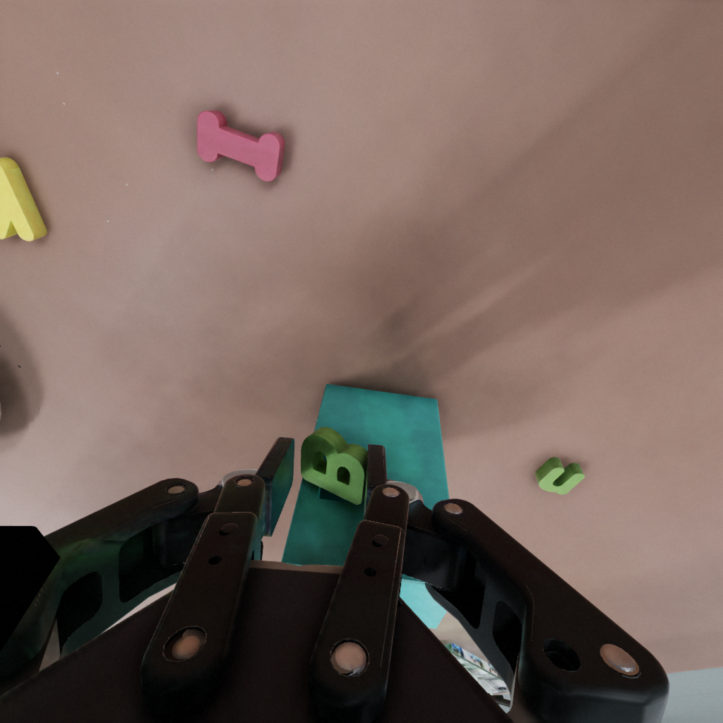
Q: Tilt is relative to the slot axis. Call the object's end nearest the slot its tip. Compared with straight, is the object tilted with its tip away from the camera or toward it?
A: It's tilted with its tip toward the camera.
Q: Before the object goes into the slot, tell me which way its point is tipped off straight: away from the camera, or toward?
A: Toward
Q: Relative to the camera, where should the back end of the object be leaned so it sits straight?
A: Toward the camera
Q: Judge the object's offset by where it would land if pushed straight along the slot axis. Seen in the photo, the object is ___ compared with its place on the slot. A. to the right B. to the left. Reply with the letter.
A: B
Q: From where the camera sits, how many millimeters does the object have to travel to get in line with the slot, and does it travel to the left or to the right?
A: 9.4 mm, to the right
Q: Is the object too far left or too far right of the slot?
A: left
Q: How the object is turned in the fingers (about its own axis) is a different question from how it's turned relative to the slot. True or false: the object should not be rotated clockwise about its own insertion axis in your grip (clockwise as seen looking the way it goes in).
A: True
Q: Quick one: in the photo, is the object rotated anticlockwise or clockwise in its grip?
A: It's rotated clockwise in its grip.
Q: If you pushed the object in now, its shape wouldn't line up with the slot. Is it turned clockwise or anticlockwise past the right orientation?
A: It's turned clockwise past it.
